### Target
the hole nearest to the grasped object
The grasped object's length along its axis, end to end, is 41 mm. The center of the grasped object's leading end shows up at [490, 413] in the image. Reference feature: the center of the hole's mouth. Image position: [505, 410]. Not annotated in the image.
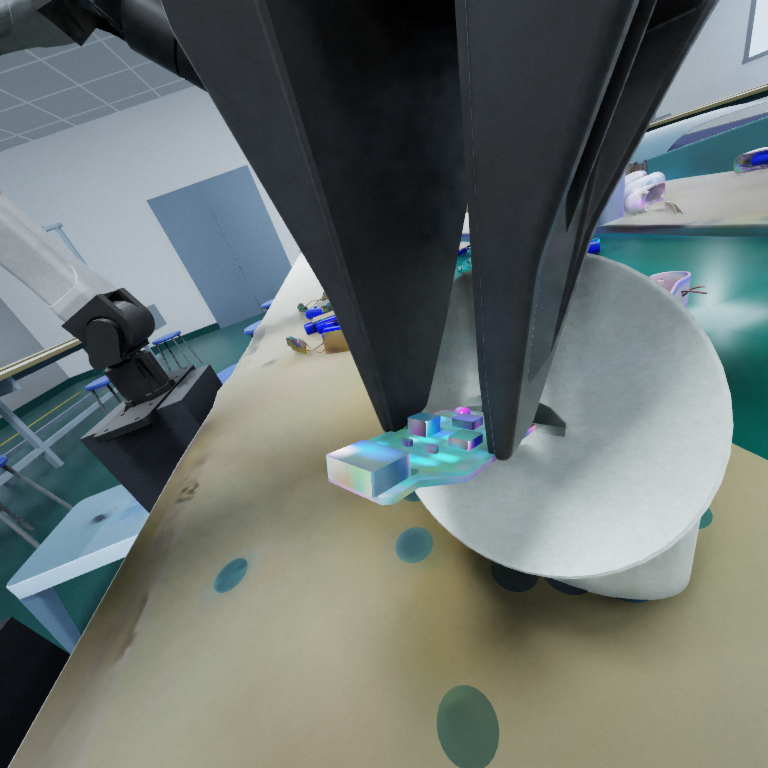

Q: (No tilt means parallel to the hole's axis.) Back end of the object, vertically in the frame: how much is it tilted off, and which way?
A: 9°, down

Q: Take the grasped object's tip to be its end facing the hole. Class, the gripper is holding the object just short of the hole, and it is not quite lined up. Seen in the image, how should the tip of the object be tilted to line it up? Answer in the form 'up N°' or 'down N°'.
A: down 9°

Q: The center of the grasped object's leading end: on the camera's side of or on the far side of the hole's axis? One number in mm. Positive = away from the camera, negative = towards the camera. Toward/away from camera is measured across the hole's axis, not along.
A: 0

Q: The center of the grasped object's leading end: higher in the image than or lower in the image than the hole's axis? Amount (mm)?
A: 0 mm

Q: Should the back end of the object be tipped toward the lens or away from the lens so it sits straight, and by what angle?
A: Toward the lens, 2°

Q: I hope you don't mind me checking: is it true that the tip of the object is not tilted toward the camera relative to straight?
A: No
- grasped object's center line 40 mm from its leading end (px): [352, 485]
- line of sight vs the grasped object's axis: 29°
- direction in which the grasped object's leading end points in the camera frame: [0.67, -0.16, 0.72]
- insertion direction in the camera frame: [0.68, 0.00, 0.74]

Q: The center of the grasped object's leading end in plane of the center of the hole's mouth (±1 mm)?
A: no
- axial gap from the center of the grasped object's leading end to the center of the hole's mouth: 7 mm
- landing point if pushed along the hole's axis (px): [503, 411]
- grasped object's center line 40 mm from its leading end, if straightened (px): [350, 434]
